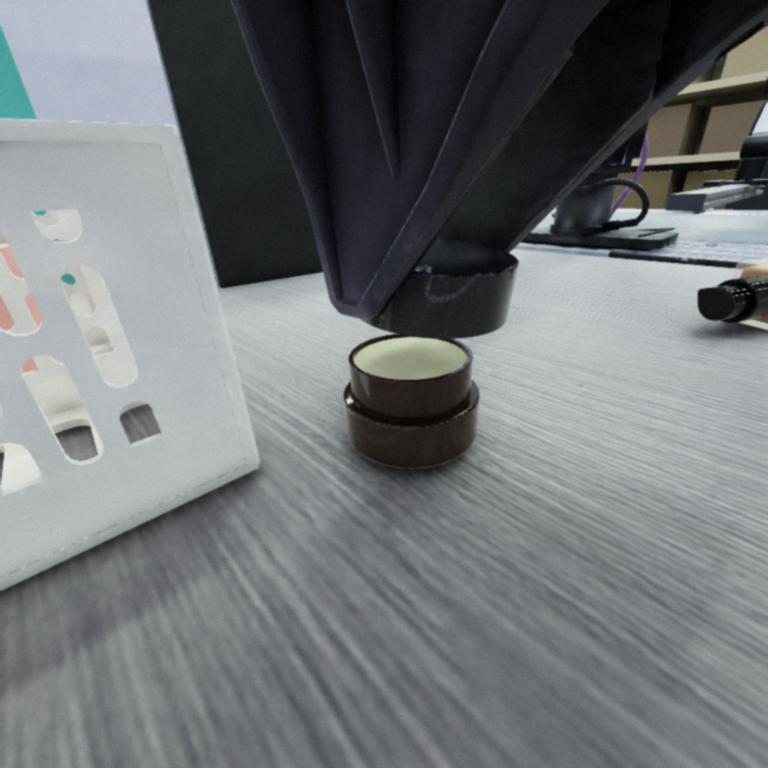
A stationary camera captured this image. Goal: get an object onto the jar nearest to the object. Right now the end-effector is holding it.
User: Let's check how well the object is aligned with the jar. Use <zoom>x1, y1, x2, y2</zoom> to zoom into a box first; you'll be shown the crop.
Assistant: <zoom>300, 190, 610, 500</zoom>
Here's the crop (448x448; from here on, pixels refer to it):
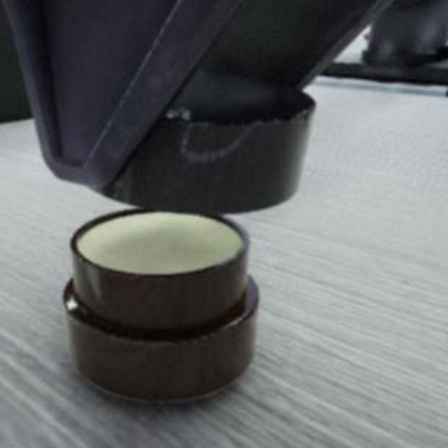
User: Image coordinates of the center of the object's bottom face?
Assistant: (185, 171)
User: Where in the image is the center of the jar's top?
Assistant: (158, 236)
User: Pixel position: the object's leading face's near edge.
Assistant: (188, 215)
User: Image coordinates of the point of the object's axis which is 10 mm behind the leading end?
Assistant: (190, 121)
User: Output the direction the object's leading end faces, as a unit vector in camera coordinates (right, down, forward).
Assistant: [-0.04, 0.86, 0.51]
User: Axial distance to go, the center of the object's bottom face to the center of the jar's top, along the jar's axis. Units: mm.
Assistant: 16.1 mm
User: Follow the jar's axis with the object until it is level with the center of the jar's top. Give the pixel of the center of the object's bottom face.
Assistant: (184, 243)
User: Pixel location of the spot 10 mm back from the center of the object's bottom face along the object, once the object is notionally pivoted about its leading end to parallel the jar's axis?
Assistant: (185, 120)
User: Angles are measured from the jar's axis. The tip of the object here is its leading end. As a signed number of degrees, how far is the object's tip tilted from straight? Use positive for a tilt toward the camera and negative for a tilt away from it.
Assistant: -2°
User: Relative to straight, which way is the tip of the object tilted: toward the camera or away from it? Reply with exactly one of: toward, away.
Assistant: away
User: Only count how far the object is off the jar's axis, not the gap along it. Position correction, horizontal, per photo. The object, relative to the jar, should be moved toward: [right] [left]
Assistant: Left
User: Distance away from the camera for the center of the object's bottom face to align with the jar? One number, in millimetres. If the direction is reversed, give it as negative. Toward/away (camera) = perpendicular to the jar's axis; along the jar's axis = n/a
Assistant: 4.1
